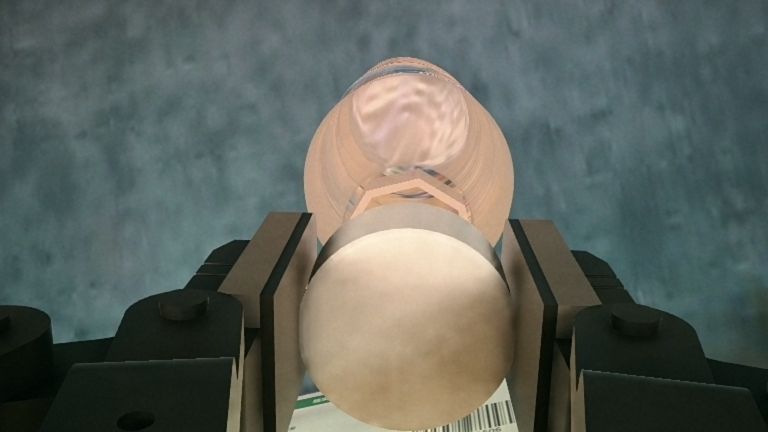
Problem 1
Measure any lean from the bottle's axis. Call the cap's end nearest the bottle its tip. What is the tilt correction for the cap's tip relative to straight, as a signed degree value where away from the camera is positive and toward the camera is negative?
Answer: +3°

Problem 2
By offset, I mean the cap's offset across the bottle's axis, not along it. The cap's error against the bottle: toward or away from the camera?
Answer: Away

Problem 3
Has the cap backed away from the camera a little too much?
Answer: Yes
